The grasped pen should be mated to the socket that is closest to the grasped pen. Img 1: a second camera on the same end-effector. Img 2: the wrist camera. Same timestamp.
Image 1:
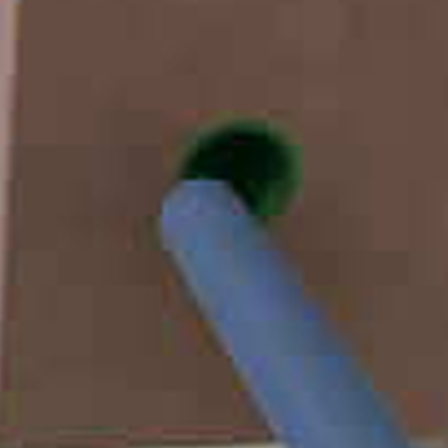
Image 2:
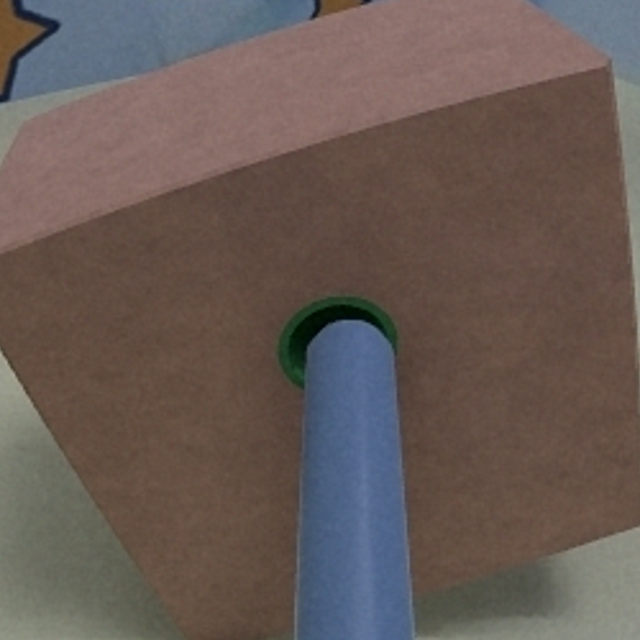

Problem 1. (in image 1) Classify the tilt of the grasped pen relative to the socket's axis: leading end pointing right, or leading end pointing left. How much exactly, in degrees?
left, 11°

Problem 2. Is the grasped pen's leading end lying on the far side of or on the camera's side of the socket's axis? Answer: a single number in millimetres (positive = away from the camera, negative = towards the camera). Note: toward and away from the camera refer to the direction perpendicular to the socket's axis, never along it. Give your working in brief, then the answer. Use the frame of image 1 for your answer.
Image 1: leading end at (190, 202), socket at (237, 176)
Image 2: leading end at (349, 339), socket at (338, 348)
Let g be the gap along the axis, d the offset away from image 1's camera, and s the offset to the right in image 1
s ≈ -6.5 mm
In image 1 it looks 0.8 mm out along the axis: 0.51 g + 0.86 d + 0.02 s = 0.8
In image 2 it looks 1.5 mm across the axis (right is positive): -0.9 d + 0.44 s = 1.5
Solving: g = 10.0 mm, d = -4.8 mm
Answer: -4.8

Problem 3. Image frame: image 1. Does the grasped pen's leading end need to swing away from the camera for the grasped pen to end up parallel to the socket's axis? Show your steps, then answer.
If it were straight, the grasped pen would be seen about 31° from end-on
It's seen about 49° from end-on
Its tail end leans 49 - 31 = 18° away from the camera, so its leading end points towards the camera
Answer: yes

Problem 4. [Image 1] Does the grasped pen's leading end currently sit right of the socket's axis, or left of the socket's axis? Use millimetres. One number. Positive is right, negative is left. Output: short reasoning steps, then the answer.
Leading end at (190, 202), socket at (237, 176)
Gap along the axis ≈ 10.3 mm
Pushed straight in, it lands at (177, 162)
Its miss has a component of 52.1 px left
Scale that way ≈ 8.01 px/mm
Offset = 52.1 / 8.01 = 6.5 mm
Answer: -6.5
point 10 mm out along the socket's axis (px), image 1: (252, 216)
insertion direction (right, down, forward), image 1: [-0.21, -0.39, 0.90]
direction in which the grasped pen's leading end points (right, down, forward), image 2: [-0.02, -0.86, 0.52]
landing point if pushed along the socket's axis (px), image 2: (337, 295)
